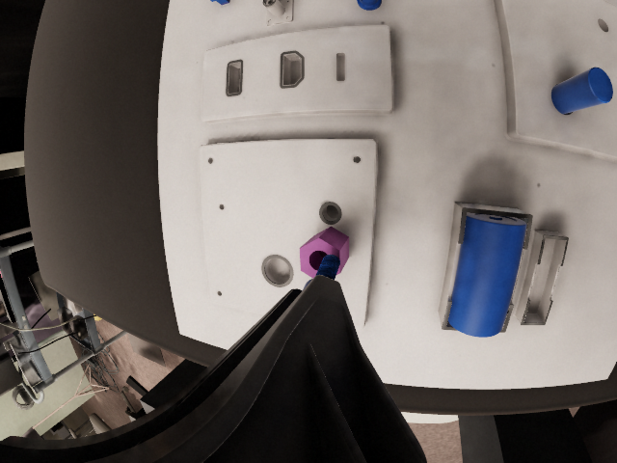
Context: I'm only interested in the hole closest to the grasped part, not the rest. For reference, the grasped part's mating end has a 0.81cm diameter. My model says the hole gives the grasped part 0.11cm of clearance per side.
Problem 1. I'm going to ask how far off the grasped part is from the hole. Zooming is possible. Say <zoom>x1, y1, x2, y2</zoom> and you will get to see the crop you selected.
<zoom>280, 210, 380, 310</zoom>
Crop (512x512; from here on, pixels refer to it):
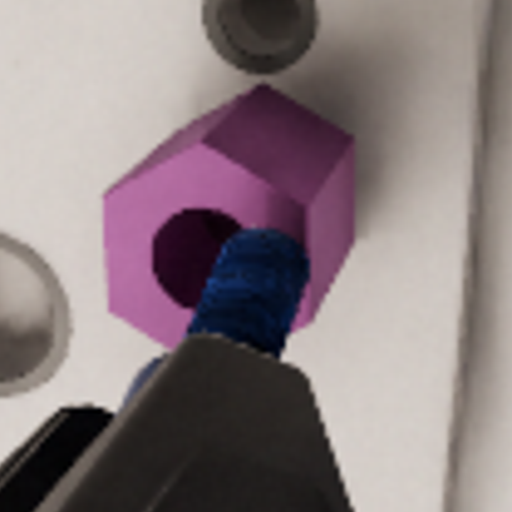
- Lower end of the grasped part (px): [266, 262]
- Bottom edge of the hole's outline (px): [203, 314]
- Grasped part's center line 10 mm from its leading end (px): [239, 331]
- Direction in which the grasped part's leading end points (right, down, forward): [0.29, -0.49, 0.82]
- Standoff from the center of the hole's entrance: 2.7 mm
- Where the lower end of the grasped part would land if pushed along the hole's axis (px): [273, 252]
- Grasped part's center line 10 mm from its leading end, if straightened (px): [239, 301]
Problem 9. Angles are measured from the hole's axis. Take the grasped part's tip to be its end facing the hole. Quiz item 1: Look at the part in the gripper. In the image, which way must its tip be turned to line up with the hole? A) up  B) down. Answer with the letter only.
B
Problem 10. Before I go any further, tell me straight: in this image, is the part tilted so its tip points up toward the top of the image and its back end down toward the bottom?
Yes
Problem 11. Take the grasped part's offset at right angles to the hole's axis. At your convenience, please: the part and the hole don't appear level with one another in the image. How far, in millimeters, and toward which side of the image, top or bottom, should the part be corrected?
Toward the bottom, 1.5 mm
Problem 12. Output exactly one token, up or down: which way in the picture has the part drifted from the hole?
up
